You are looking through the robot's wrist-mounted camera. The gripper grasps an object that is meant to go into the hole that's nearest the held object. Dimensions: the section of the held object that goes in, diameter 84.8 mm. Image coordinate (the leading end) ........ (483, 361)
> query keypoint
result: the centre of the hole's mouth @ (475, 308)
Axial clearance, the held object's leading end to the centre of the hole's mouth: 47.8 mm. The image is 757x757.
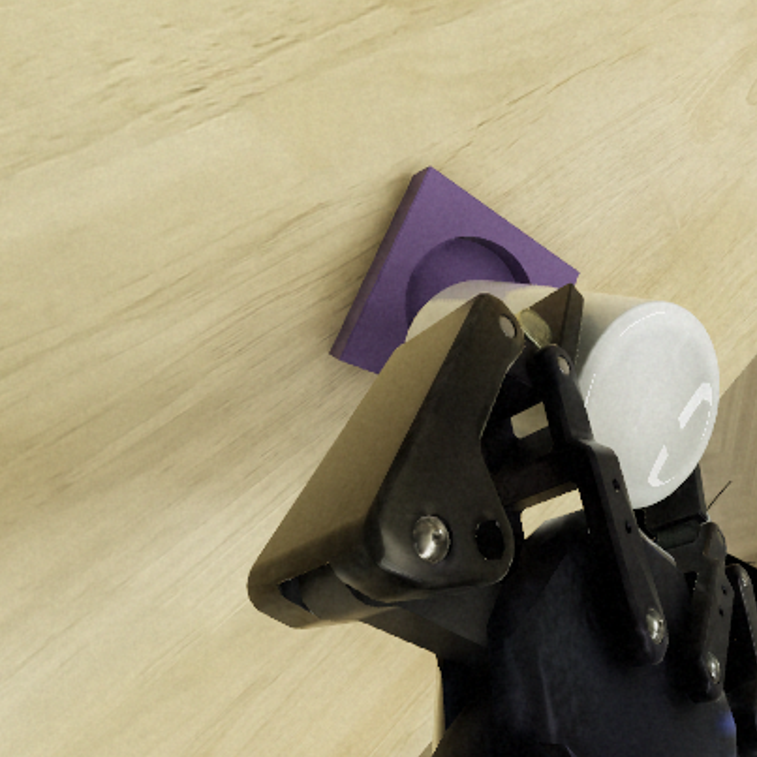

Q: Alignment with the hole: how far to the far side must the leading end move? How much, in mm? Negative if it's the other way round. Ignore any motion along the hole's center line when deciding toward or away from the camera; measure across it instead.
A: 13

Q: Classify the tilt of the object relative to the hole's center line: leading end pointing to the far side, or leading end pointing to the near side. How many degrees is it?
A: 0 deg
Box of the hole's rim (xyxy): [405, 236, 534, 375]
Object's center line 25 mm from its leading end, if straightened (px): (505, 367)
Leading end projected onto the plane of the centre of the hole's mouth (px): (449, 351)
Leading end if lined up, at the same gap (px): (513, 311)
